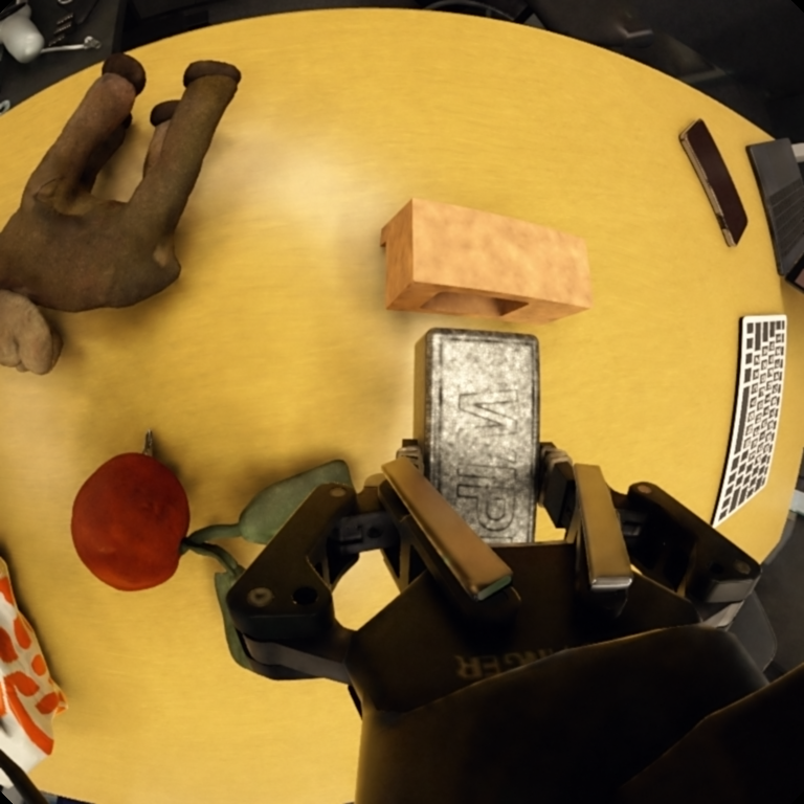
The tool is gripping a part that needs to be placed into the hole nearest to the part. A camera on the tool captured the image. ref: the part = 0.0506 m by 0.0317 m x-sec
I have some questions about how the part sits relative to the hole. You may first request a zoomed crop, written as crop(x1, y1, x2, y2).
crop(230, 190, 660, 620)
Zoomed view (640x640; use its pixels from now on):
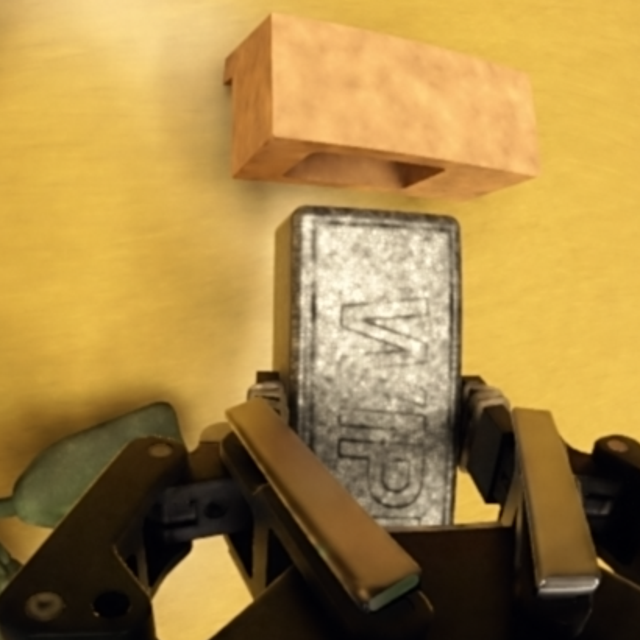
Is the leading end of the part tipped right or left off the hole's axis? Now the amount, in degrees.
Right, 0.6 degrees
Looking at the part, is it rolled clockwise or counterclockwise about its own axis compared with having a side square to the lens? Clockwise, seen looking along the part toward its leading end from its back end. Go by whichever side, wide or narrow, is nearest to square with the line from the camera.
Clockwise
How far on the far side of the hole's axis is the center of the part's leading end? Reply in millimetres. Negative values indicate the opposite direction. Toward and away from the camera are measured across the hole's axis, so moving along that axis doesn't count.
-32.7
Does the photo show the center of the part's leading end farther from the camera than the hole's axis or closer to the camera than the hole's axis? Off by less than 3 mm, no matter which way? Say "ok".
Closer
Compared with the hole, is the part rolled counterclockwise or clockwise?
Counterclockwise
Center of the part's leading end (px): (364, 217)
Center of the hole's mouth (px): (363, 172)
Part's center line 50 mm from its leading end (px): (364, 387)
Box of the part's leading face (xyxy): [276, 201, 459, 231]
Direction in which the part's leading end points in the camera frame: [0.01, -1.00, 0.04]
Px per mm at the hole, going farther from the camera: 0.8
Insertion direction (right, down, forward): [0.00, -1.00, 0.03]
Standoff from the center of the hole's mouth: 23.5 mm
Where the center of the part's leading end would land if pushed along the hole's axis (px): (362, 142)
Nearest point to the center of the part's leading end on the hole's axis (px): (365, 236)
